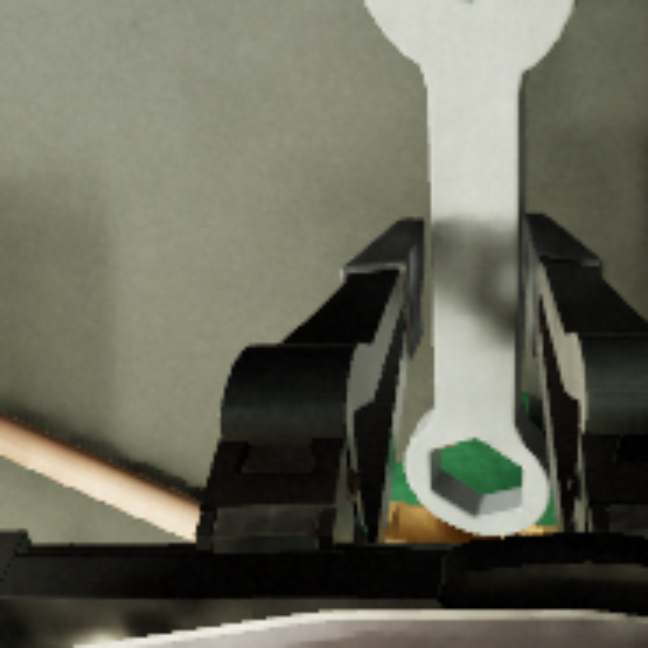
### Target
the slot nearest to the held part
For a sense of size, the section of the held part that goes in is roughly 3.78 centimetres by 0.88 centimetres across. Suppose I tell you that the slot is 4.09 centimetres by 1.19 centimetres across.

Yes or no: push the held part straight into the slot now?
No. Shift the held part 5 mm left. Then push it straight in.
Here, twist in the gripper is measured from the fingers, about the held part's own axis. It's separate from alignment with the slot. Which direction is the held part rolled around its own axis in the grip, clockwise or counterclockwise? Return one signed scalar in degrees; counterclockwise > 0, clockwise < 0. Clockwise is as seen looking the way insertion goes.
-14
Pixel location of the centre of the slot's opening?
(463, 532)
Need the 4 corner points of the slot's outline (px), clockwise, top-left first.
(397, 504), (543, 528), (535, 563), (383, 537)
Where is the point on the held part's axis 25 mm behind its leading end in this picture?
(480, 450)
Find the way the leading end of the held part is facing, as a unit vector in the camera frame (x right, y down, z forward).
[0.01, 0.90, 0.44]
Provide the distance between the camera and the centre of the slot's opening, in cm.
27.0 cm
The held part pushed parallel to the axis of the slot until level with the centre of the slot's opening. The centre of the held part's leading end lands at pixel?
(481, 534)
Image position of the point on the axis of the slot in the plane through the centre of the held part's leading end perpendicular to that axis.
(463, 520)
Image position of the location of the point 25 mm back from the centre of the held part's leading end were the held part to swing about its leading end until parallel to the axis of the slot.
(478, 448)
